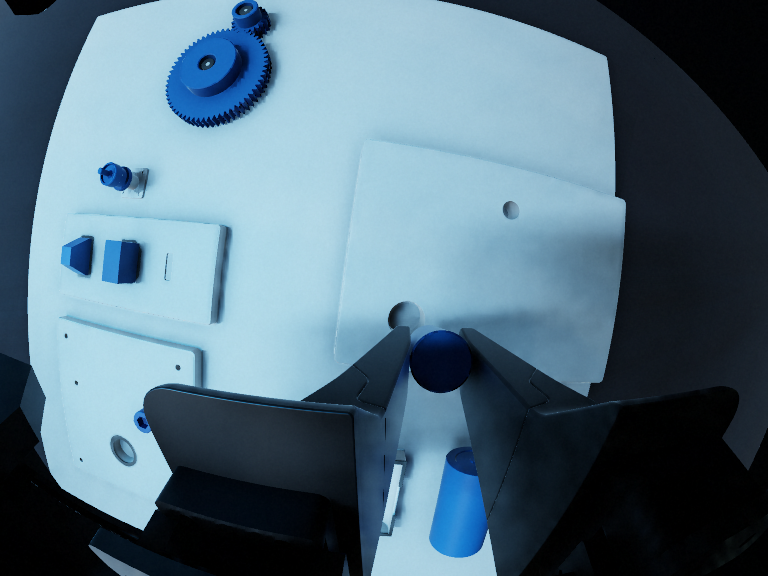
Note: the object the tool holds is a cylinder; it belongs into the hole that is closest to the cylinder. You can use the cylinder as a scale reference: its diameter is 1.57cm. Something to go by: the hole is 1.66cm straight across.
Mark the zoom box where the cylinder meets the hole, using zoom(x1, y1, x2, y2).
zoom(360, 260, 520, 420)
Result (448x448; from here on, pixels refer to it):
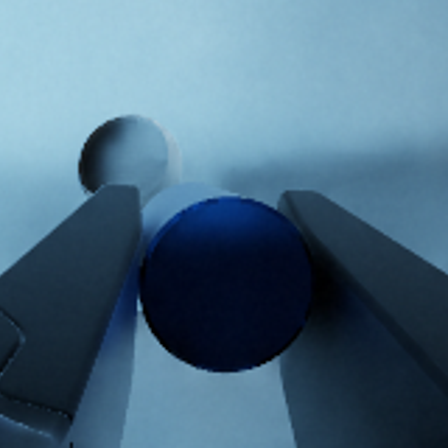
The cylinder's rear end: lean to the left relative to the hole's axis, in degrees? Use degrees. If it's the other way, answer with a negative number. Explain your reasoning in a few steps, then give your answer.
Leading end at (191, 239)
30 mm back along its center line: (210, 263)
If it were straight, that would be at (242, 298)
The difference has a component of 32.3 px to the left
At about 9.12 px/mm, that's 32.3 / 9.12 = 3.5 mm
Its rear end leans asin(3.5 / 30) = 7° that way, so its leading end points to the right
So: 7
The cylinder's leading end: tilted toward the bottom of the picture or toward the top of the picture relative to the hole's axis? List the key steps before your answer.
Leading end at (191, 239)
30 mm back along its center line: (210, 263)
If it were straight, that would be at (242, 298)
The difference has a component of 35.9 px toward the top of the picture
At about 9.0 px/mm, that's 35.9 / 9.0 = 4.0 mm
Its rear end leans asin(4.0 / 30) = 8° that way, so its leading end points toward the bottom of the picture
So: down
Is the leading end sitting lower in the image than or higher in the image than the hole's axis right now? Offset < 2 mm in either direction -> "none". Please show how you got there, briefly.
Leading end at (191, 239), hole at (130, 167)
Gap along the axis ≈ 27.4 mm
Pushed straight in, it lands at (161, 203)
Its miss has a component of 36.6 px toward the bottom of the picture
Scale that way ≈ 6.03 px/mm
Offset = 36.6 / 6.03 = 6.1 mm
So: lower
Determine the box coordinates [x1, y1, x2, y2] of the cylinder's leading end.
[134, 182, 248, 295]
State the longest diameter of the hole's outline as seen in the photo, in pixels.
103
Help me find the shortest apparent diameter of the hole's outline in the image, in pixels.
100
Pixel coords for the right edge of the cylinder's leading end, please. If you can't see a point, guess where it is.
(248, 238)
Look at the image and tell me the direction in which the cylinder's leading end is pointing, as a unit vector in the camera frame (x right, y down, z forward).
[0.06, 0.08, 1.00]
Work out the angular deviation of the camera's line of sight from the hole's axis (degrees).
11
